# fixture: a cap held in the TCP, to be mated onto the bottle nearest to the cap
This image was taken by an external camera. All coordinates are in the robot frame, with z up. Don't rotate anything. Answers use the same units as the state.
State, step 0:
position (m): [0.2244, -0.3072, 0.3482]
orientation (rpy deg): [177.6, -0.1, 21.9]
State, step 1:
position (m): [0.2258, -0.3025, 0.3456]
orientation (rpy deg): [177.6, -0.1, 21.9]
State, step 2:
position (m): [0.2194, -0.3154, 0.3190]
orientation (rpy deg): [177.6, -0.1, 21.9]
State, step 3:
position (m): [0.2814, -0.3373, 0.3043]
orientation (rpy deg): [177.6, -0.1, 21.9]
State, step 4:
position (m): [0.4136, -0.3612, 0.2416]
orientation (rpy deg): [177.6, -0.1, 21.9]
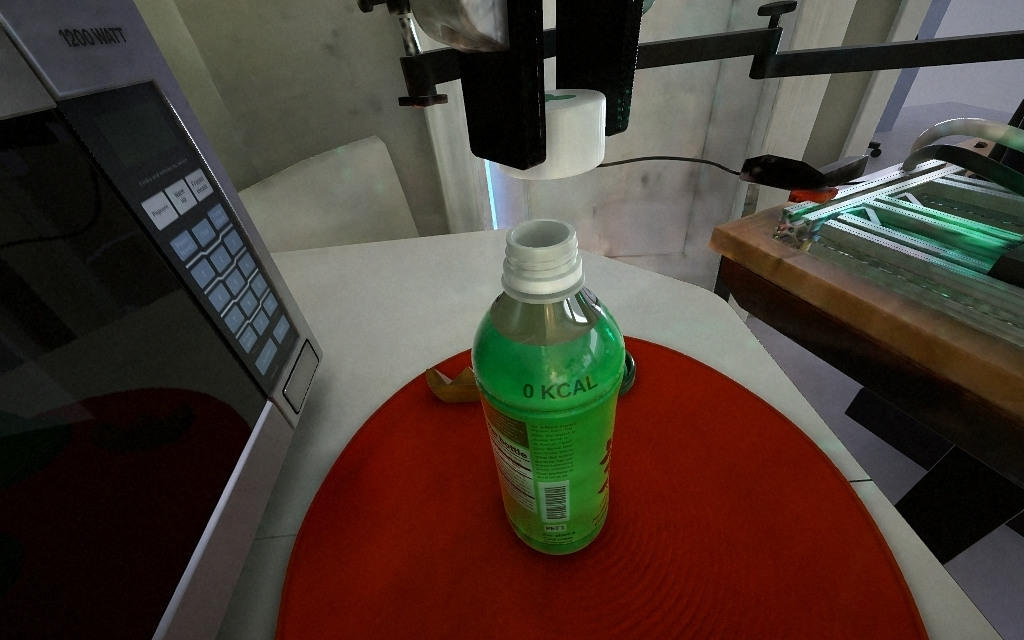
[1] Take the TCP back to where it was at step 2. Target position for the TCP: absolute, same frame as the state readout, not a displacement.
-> [0.2194, -0.3154, 0.3190]

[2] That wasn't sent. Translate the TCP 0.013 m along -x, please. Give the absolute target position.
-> [0.4006, -0.3612, 0.2416]
